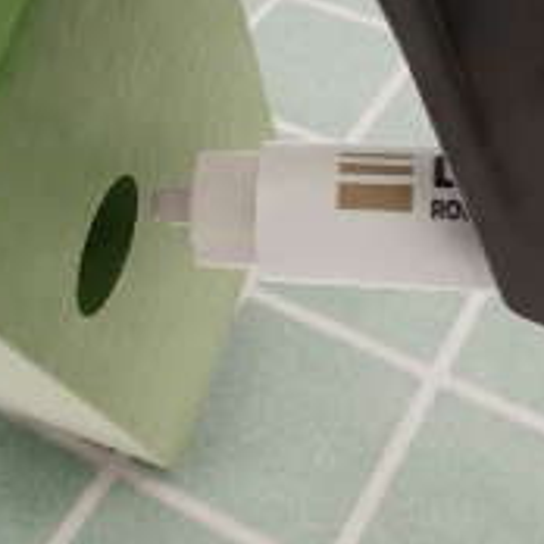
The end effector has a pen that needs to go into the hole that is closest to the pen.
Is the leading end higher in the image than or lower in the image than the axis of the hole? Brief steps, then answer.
Leading end at (150, 205), hole at (108, 245)
Gap along the axis ≈ 2.7 mm
Pushed straight in, it lands at (128, 198)
Its miss has a component of 50.7 px toward the top of the picture
Scale that way ≈ 8.8 px/mm
Offset = 50.7 / 8.8 = 5.8 mm
Answer: Higher
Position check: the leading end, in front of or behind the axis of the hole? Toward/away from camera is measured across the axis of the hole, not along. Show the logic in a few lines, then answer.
Leading end at (150, 205), hole at (108, 245)
Gap along the axis ≈ 2.7 mm
Pushed straight in, it lands at (128, 198)
Its miss has a component of 5.1 px away from the viewer
Scale that way ≈ 2.62 px/mm
Offset = 5.1 / 2.62 = 1.9 mm
Answer: Behind
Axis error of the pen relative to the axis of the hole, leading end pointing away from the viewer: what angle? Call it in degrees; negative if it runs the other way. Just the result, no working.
-2
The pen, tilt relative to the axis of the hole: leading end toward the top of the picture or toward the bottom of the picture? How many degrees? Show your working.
Leading end at (150, 205)
30 mm back along its center line: (421, 215)
If it were straight, that would be at (410, 284)
The difference has a component of 69.2 px toward the top of the picture
At about 9.34 px/mm, that's 69.2 / 9.34 = 7.4 mm
Its back end leans asin(7.4 / 30) = 14° that way, so its leading end points toward the bottom of the picture
Answer: Down, 14 degrees
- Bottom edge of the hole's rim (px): (86, 317)
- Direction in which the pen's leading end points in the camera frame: [-0.97, -0.02, 0.26]
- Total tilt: 14 degrees
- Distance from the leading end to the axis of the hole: 6.1 mm
